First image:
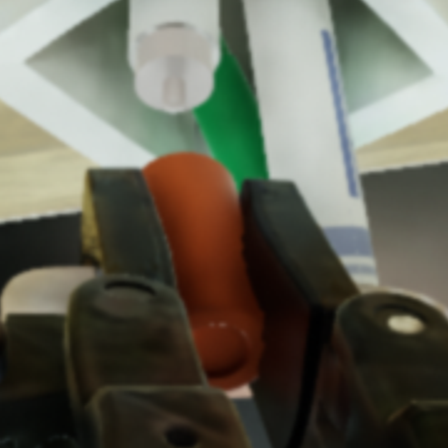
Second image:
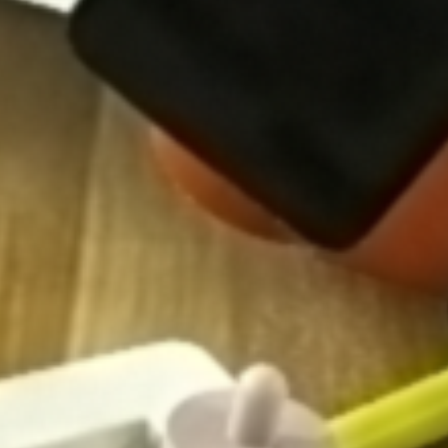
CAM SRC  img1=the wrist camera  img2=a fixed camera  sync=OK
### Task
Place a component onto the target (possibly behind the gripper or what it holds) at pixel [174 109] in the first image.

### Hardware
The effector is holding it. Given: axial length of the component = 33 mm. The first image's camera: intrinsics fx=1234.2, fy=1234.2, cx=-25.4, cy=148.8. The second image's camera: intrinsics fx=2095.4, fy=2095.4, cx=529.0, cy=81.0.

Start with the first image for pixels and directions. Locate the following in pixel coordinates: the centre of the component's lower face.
(180, 197)
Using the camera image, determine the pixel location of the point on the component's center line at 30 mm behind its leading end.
(211, 336)
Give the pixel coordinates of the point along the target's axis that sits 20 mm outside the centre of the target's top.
(180, 221)
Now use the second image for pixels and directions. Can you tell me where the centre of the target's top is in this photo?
(261, 371)
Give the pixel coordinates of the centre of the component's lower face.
(265, 167)
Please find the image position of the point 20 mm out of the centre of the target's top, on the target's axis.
(272, 108)
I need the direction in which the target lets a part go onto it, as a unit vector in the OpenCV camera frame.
[-0.09, 0.91, 0.41]
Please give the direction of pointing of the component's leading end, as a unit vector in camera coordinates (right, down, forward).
[-0.43, 0.77, 0.47]
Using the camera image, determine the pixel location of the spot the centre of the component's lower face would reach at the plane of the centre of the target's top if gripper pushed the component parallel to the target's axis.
(257, 372)
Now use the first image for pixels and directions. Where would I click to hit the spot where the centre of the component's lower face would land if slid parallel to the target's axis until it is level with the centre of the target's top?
(176, 110)
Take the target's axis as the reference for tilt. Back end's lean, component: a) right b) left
a
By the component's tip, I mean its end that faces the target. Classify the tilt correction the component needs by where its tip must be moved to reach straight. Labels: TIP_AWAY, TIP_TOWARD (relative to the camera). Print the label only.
TIP_TOWARD
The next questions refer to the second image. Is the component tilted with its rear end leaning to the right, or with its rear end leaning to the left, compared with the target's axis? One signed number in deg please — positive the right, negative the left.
20
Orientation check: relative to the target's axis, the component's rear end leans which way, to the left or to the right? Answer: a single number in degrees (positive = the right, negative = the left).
20
